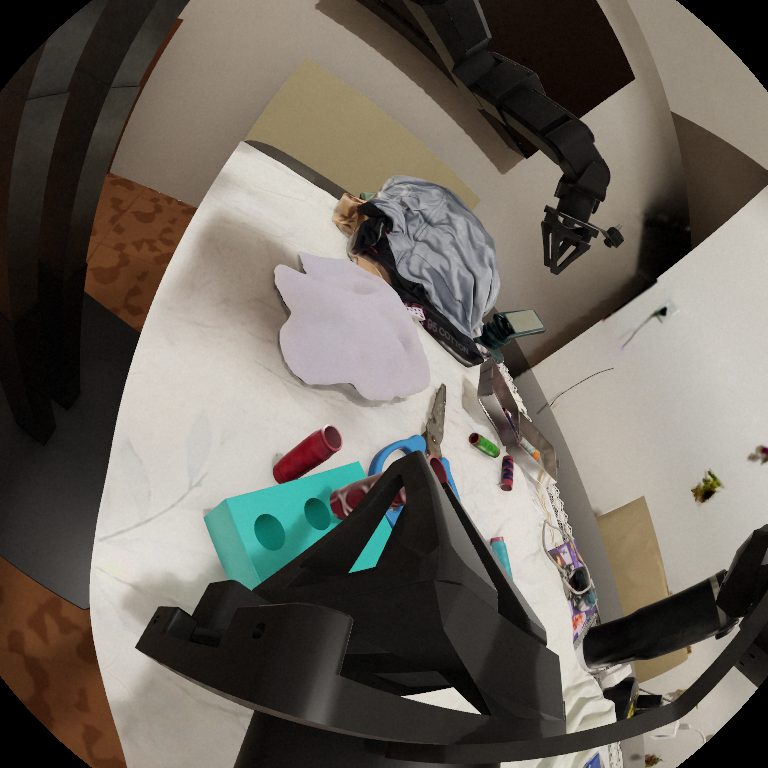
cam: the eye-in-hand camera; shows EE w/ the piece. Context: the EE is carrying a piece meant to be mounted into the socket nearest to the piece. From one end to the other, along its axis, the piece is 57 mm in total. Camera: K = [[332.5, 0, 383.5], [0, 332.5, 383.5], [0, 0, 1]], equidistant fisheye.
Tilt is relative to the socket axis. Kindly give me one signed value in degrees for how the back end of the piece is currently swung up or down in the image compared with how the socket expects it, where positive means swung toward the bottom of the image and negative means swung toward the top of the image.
+6°
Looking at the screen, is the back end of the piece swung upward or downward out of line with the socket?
downward
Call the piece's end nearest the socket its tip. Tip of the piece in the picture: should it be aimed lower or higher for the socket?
lower
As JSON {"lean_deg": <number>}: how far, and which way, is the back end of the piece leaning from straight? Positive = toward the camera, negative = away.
{"lean_deg": -3}
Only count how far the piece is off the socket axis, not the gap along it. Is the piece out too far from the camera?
Yes
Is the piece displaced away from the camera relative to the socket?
Yes
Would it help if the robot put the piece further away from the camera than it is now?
No
